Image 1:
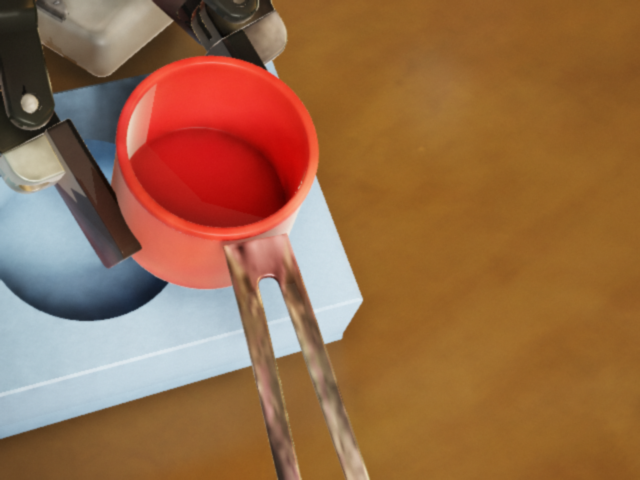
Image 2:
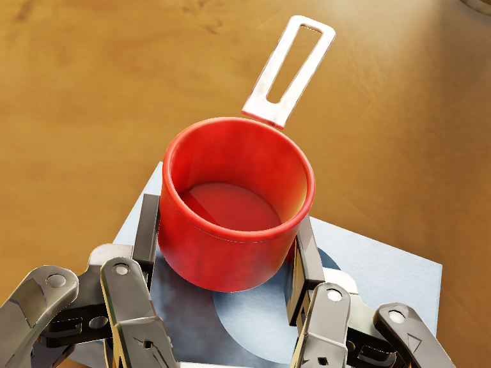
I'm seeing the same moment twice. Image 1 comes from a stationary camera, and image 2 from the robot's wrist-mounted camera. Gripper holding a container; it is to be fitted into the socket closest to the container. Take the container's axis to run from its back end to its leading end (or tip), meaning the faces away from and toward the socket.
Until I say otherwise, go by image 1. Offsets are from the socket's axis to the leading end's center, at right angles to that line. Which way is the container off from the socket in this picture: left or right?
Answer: right
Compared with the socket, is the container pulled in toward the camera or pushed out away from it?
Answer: Pushed out
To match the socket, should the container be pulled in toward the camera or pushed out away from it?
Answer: Pulled in
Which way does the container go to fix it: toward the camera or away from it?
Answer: Toward the camera, 7.2 mm.
